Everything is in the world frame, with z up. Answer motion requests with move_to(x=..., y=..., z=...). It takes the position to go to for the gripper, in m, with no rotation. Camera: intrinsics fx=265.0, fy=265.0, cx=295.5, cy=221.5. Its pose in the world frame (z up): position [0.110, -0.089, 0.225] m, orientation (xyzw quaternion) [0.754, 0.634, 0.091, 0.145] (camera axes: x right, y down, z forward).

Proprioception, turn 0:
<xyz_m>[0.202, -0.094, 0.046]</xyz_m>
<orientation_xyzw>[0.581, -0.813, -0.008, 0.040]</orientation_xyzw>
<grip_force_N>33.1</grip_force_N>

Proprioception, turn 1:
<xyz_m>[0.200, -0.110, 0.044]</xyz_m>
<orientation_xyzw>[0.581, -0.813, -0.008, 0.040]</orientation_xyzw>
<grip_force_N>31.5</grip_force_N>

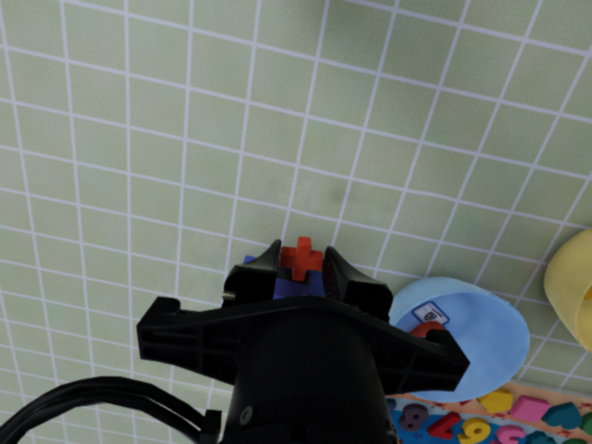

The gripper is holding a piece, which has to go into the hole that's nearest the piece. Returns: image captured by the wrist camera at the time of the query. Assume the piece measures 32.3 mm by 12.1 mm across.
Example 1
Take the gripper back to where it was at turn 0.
move_to(x=0.202, y=-0.094, z=0.046)
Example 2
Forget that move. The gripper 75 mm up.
move_to(x=0.200, y=-0.110, z=0.119)
